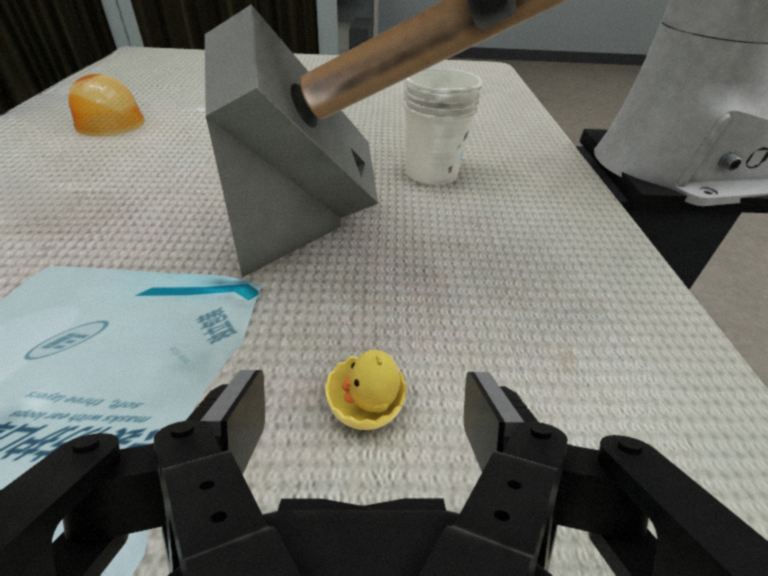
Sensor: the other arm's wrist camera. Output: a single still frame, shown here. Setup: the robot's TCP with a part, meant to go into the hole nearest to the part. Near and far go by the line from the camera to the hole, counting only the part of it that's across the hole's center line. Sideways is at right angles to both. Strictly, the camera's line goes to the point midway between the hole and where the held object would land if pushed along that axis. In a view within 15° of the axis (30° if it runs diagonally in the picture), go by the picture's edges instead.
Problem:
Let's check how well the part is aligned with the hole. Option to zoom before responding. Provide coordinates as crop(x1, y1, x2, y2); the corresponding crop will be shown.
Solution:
crop(220, 0, 460, 240)
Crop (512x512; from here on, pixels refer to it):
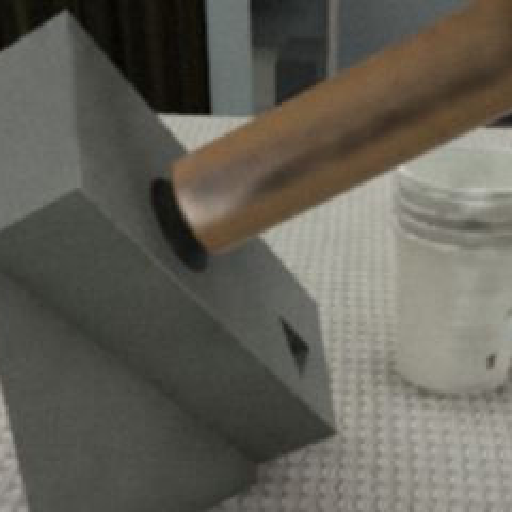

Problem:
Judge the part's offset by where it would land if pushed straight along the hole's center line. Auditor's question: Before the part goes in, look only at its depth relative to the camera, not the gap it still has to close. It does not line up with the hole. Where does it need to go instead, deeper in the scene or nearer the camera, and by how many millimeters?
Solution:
Deeper in the scene, 12.8 mm

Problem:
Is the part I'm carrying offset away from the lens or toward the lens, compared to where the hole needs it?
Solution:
It's offset toward the lens.

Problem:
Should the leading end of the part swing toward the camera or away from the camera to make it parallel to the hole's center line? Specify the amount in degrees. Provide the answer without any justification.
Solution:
Away, 0.1°

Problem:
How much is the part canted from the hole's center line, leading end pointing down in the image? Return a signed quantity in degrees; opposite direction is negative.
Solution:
-0.2

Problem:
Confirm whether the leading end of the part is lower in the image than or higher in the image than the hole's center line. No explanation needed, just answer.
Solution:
Higher

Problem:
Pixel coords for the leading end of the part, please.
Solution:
(196, 209)

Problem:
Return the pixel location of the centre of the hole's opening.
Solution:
(180, 226)

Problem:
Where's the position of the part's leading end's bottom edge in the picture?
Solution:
(217, 254)

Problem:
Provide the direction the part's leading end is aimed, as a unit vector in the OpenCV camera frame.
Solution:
[-0.89, 0.27, 0.36]

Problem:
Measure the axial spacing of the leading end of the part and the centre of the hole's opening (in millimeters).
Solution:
12.3 mm

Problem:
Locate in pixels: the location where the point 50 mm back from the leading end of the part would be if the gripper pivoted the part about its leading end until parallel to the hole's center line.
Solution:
(340, 135)

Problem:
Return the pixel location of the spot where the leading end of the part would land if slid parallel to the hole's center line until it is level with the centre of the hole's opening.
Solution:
(163, 226)
